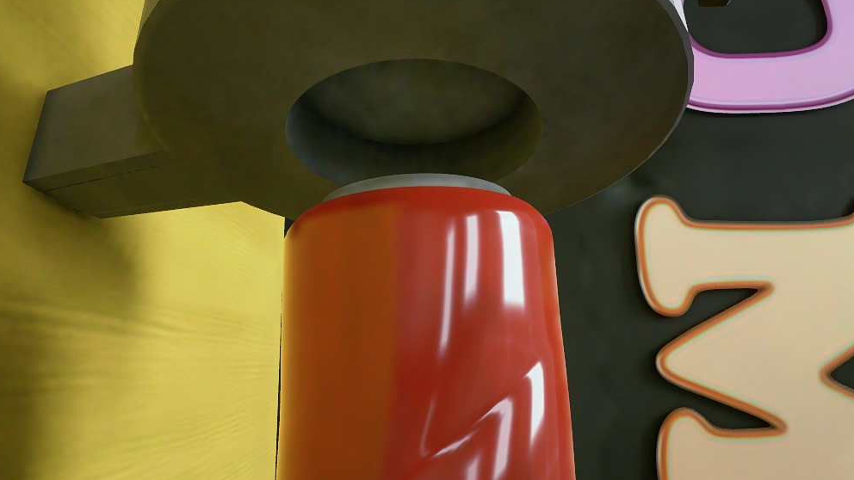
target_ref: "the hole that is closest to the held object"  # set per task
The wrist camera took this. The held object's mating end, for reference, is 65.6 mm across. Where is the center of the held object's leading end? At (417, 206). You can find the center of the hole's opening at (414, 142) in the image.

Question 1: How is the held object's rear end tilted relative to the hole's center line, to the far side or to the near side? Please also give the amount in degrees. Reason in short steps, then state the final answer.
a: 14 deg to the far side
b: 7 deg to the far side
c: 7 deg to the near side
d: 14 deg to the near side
If it were straight, the held object would be seen about 65° from end-on
It's seen about 72° from end-on
Its rear end leans 72 - 65 = 7° to the far side, so its leading end points to the near side
Answer: b
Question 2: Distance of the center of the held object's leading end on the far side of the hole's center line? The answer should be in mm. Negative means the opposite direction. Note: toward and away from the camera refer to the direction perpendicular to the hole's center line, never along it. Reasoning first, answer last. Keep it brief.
Leading end at (417, 206), hole at (414, 142)
Gap along the axis ≈ 20.7 mm
Pushed straight in, it lands at (416, 136)
Its miss has a component of 6.7 px to the near side
Scale that way ≈ 1.96 px/mm
Offset = 6.7 / 1.96 = 3.4 mm
Answer: -3.4
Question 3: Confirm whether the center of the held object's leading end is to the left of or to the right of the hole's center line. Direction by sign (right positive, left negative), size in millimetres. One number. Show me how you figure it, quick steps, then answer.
Leading end at (417, 206), hole at (414, 142)
Gap along the axis ≈ 20.7 mm
Pushed straight in, it lands at (416, 136)
Its miss has a component of 2.0 px right
Scale that way ≈ 3.69 px/mm
Offset = 2.0 / 3.69 = 0.5 mm
Answer: 0.5
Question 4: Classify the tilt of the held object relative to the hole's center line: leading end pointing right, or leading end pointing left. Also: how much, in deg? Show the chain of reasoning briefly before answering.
Leading end at (417, 206)
50 mm back along its center line: (421, 411)
If it were straight, that would be at (420, 410)
The difference has a component of 1.4 px right
At about 4.4 px/mm, that's 1.4 / 4.4 = 0.3 mm
Its rear end leans asin(0.3 / 50) = 0° that way
Answer: 0 deg
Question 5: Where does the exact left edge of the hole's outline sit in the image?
(288, 144)
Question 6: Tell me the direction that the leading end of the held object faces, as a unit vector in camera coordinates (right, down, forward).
[-0.02, -0.97, 0.25]
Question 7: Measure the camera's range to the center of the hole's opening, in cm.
15.3 cm
